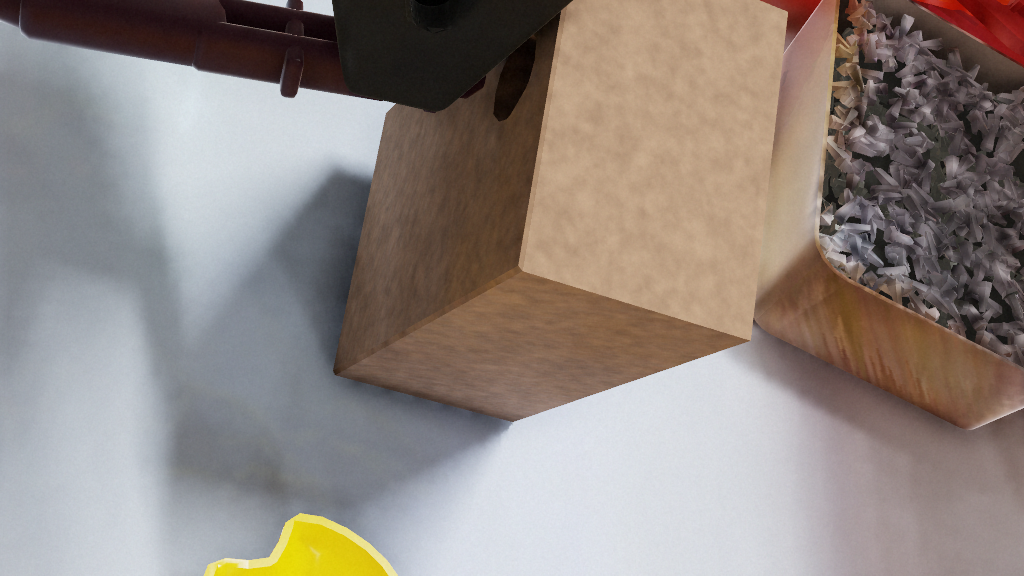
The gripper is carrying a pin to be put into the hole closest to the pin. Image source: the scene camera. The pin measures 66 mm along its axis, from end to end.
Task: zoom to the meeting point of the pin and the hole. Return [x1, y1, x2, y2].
[190, 0, 580, 390]
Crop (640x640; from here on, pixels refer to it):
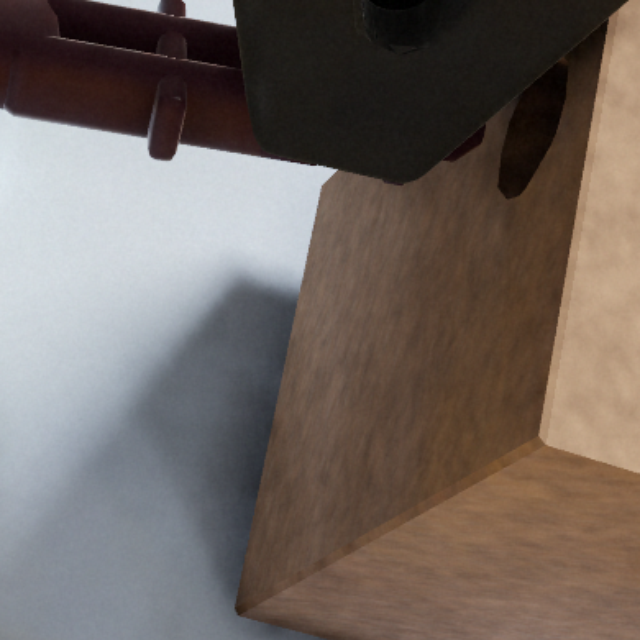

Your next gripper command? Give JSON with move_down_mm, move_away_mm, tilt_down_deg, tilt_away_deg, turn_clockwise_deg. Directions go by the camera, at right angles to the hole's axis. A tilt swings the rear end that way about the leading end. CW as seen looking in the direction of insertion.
{"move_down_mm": -1.8, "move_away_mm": -5.0, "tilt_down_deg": -9, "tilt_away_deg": -4, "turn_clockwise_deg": 0}

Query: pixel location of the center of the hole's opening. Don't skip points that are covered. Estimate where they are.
(532, 126)

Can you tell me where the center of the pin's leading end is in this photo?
(481, 131)

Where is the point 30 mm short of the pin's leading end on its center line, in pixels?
(130, 71)

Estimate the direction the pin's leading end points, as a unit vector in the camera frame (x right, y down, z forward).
[0.96, 0.13, 0.26]

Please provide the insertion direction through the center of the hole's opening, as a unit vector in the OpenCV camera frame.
[0.90, 0.27, 0.35]

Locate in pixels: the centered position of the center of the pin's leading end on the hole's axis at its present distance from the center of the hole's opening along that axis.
(505, 116)

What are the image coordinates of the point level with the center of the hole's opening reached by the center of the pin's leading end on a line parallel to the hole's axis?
(508, 140)

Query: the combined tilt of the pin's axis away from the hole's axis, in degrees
10.2°
